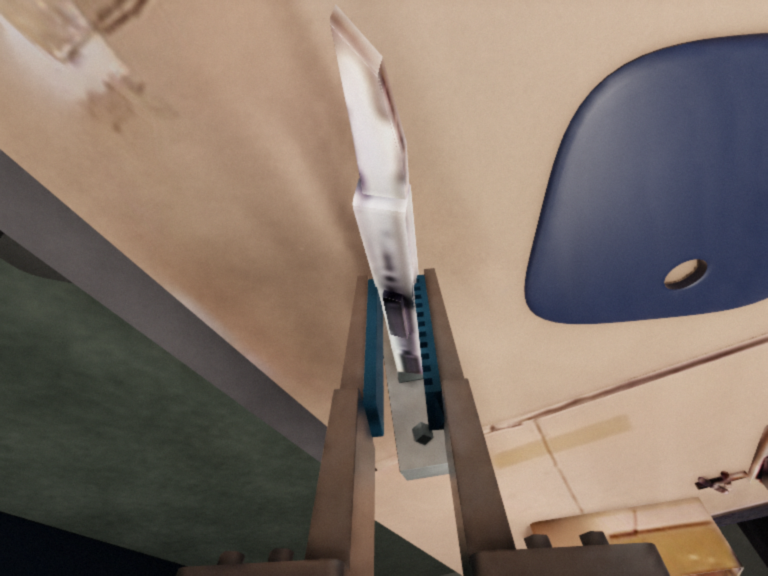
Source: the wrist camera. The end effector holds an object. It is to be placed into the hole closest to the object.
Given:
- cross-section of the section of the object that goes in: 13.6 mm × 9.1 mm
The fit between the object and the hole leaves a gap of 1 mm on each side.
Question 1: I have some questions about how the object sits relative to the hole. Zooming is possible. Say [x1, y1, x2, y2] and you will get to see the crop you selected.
[360, 300, 460, 400]
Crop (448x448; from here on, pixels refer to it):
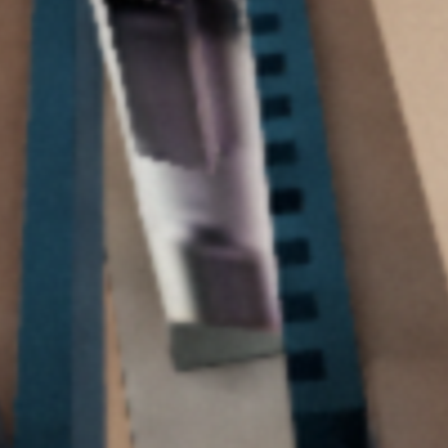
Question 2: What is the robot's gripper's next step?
Twist the object 17.4 degrees counterclockwise, as seen from its back end. Then slide it straight in.
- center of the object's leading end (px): [231, 293]
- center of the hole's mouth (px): [230, 317]
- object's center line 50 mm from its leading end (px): [203, 108]
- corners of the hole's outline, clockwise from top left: [158, 284], [287, 261], [305, 351], [173, 374]
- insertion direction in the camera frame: [0.13, 0.51, 0.85]
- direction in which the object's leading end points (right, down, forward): [0.11, 0.50, 0.86]
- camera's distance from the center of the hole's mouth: 21.0 cm
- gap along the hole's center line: 6.8 mm
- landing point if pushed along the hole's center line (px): [235, 313]
